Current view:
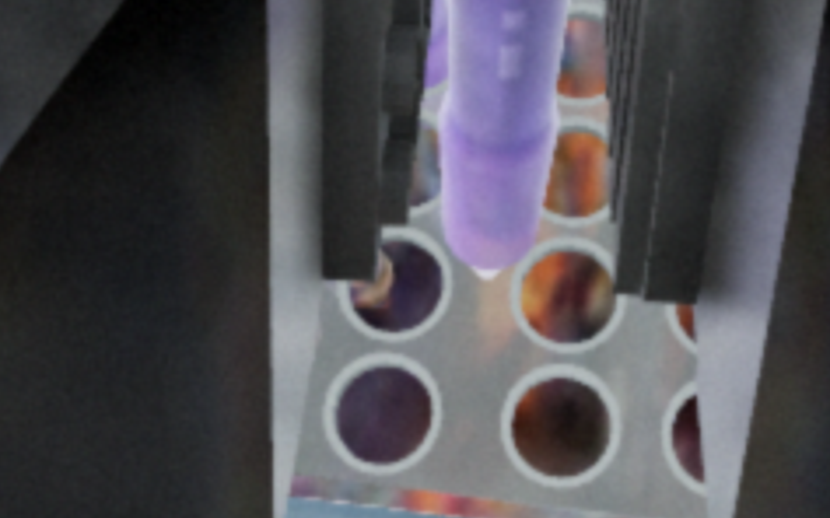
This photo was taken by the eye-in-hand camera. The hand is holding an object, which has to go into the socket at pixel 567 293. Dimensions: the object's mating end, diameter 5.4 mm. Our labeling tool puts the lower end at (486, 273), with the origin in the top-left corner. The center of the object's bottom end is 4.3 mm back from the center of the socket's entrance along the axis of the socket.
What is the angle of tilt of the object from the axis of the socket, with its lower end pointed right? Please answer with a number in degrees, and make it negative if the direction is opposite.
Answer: -5
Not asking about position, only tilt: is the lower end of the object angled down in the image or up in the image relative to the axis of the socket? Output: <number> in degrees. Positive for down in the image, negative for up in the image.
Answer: 6
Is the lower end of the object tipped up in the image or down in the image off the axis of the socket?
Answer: down
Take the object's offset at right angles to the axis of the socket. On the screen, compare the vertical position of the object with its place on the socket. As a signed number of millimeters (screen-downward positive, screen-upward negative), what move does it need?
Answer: +1.6 mm
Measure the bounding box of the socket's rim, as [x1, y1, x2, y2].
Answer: [518, 245, 616, 343]
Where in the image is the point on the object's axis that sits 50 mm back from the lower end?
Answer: (501, 90)
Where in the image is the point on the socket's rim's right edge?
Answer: (617, 293)
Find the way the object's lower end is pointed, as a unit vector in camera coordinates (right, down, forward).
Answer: [-0.02, 0.51, 0.86]
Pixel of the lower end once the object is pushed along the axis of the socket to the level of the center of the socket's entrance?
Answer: (488, 281)
